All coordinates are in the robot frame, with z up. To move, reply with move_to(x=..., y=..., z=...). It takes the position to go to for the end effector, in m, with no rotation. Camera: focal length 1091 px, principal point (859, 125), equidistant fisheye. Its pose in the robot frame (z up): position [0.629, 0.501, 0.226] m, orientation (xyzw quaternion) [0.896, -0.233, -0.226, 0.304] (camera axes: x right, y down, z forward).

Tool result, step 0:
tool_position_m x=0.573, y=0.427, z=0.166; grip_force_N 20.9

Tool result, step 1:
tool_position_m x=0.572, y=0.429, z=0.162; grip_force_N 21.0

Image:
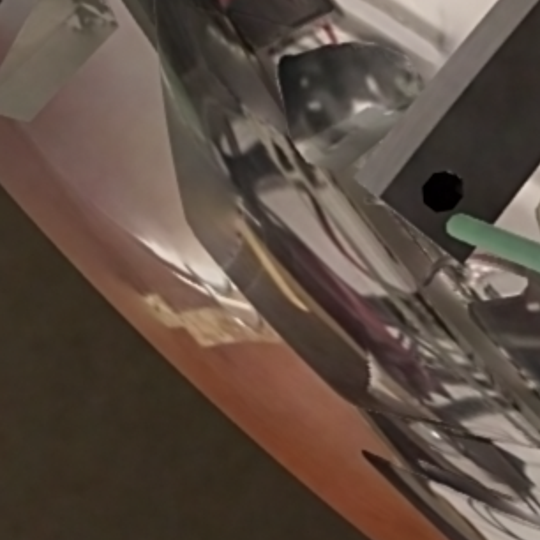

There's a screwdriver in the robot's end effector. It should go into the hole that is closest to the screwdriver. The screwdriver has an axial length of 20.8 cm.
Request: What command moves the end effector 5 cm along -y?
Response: move_to(x=0.572, y=0.379, z=0.162)
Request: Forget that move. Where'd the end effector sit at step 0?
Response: x=0.573, y=0.427, z=0.166
